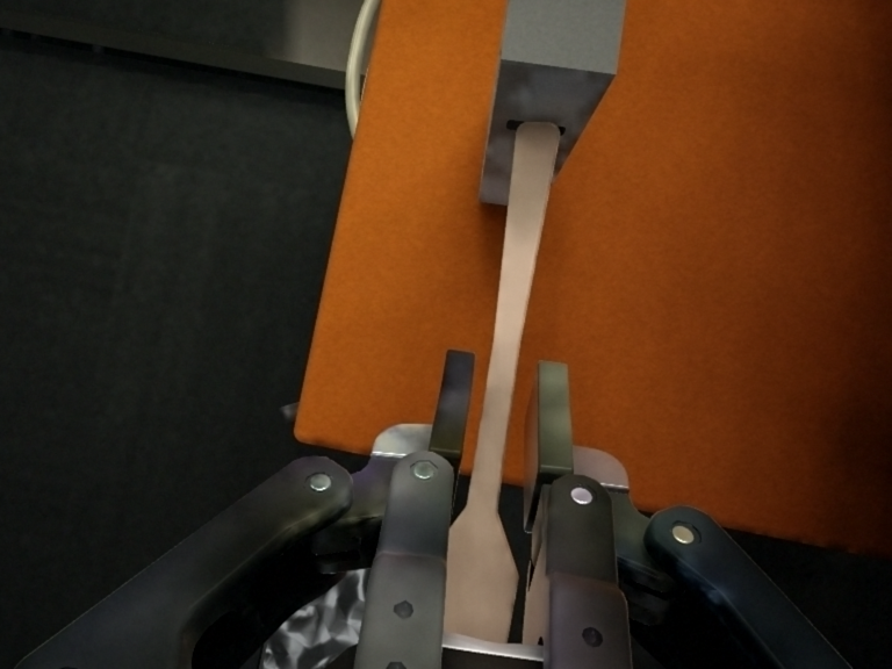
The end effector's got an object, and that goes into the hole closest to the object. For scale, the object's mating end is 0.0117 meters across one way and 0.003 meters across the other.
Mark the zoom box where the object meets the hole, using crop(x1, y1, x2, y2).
crop(410, 80, 620, 290)
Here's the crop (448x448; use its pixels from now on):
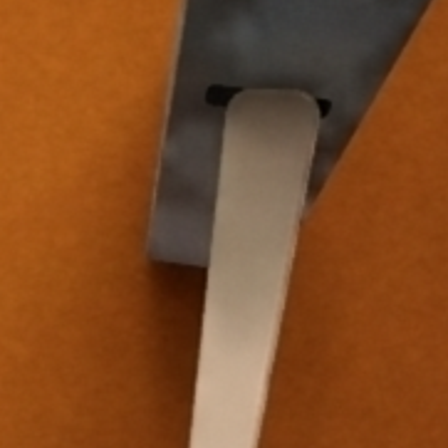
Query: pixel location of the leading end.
x=276, y=92
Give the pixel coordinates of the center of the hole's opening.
x=267, y=102
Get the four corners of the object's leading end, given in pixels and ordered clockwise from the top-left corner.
x=232, y=86, x=317, y=88, x=320, y=98, x=236, y=95
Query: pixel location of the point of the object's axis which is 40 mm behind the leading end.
x=229, y=402
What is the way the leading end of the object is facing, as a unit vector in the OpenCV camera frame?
[0.15, -0.99, 0.05]
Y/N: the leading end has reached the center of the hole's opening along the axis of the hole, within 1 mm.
yes
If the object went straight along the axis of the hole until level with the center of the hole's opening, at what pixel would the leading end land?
x=276, y=90
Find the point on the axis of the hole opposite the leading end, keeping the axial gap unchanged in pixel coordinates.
x=267, y=104
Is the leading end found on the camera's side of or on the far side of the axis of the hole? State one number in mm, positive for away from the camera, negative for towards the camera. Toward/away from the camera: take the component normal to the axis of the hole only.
-4.4
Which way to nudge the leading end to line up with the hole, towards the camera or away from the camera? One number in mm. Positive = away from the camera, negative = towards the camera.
4.4
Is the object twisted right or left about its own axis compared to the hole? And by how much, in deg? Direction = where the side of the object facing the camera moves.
left, 17°
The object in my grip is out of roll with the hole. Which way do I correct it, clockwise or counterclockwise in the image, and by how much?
Clockwise, by 17°.
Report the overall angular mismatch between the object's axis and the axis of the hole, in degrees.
2°
